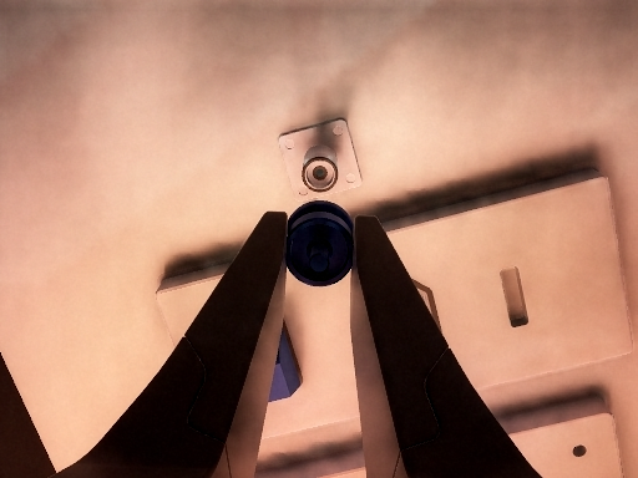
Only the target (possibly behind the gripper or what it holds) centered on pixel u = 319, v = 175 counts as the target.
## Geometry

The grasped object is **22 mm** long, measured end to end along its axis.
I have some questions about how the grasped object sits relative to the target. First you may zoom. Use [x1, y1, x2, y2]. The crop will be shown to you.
[240, 110, 430, 300]
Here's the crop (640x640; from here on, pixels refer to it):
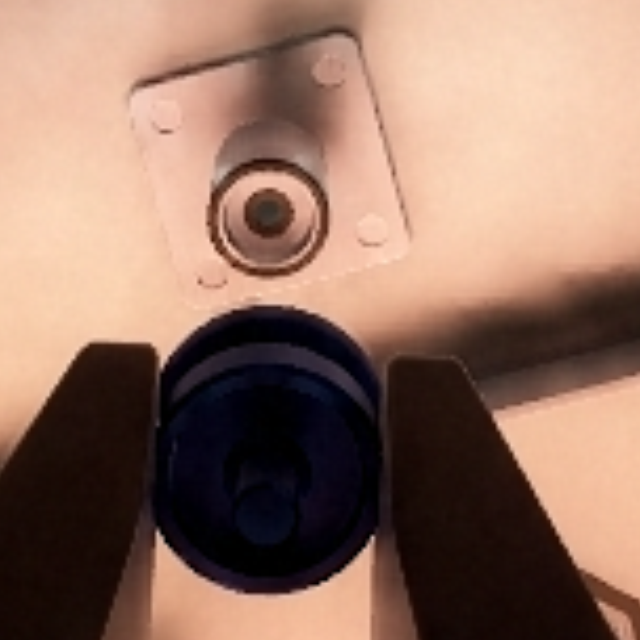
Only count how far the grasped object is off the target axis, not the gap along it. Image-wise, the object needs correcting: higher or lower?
Higher
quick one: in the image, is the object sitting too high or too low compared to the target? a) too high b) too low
b
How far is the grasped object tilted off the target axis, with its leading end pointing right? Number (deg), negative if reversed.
0
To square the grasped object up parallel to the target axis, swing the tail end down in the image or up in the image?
down
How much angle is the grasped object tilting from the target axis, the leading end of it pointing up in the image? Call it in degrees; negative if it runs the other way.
-4
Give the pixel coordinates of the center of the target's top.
(268, 220)
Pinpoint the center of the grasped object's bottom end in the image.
(268, 419)
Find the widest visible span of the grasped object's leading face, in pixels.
238
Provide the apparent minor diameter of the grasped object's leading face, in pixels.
228
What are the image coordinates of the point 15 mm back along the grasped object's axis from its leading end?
(266, 483)
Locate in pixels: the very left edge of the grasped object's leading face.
(149, 419)
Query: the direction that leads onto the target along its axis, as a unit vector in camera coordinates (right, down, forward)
[0.01, -0.31, 0.95]
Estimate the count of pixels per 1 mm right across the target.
14.8
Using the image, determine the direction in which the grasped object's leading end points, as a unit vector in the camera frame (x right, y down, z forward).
[0.01, -0.24, 0.97]
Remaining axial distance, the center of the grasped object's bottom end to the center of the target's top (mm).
Hard to tell when looking along the axis: roughly 6 to 23 mm. A look from the side would help.
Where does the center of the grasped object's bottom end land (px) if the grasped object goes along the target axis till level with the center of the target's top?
(270, 331)
